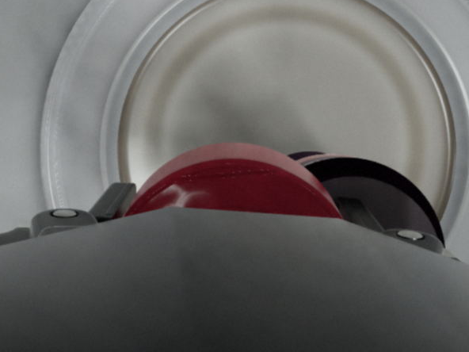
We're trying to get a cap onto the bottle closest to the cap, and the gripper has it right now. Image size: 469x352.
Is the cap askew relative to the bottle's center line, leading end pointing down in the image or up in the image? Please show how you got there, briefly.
Leading end at (232, 255)
10 mm back along its center line: (232, 269)
If it were straight, that would be at (231, 263)
The difference has a component of 6.3 px down in the image
At about 4.93 px/mm, that's 6.3 / 4.93 = 1.3 mm
Its back end leans asin(1.3 / 10) = 7° that way, so its leading end points up in the image
=> Up
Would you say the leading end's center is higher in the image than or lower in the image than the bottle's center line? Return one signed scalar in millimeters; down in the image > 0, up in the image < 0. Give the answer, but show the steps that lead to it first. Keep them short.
Leading end at (232, 255), bottle at (353, 264)
Gap along the axis ≈ 15.4 mm
Pushed straight on, it lands at (233, 243)
Its miss has a component of 20.4 px up in the image
Scale that way ≈ 4.2 px/mm
Offset = 20.4 / 4.2 = 4.9 mm
=> -4.9
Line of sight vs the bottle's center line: 14°
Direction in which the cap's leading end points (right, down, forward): [0.02, -0.11, 0.99]
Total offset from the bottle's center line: 29.1 mm
